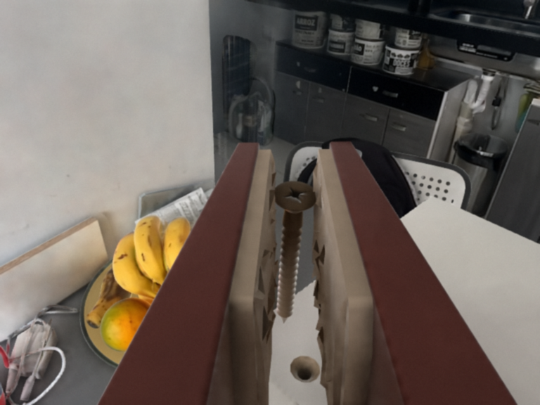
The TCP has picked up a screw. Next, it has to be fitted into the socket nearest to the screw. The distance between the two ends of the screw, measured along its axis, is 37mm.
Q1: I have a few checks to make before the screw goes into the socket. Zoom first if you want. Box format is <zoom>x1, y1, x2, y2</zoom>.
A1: <zoom>140, 155, 390, 405</zoom>
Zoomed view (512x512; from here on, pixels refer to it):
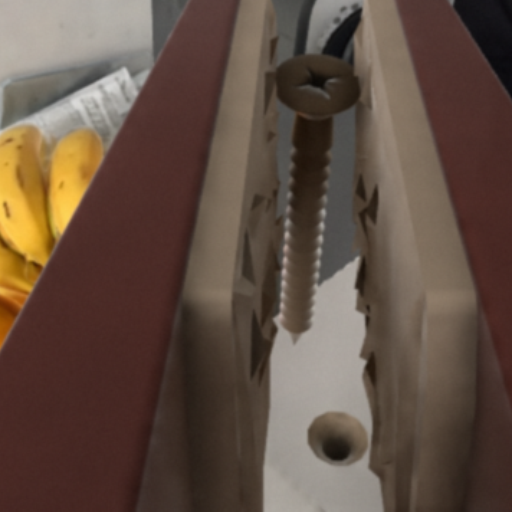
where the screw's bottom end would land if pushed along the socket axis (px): [282, 464]
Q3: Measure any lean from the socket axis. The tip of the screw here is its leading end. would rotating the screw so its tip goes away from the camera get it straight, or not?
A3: no
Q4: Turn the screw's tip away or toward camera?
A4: toward
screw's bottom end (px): [294, 345]
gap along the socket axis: 21.6 mm
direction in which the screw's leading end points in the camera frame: [-0.03, 0.76, 0.65]
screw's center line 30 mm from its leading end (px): [312, 141]
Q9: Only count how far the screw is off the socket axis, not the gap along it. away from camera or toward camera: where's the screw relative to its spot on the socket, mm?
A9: toward camera, 4.9 mm
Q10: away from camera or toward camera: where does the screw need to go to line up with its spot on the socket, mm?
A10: away from camera, 4.9 mm
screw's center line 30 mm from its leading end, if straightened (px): [315, 115]
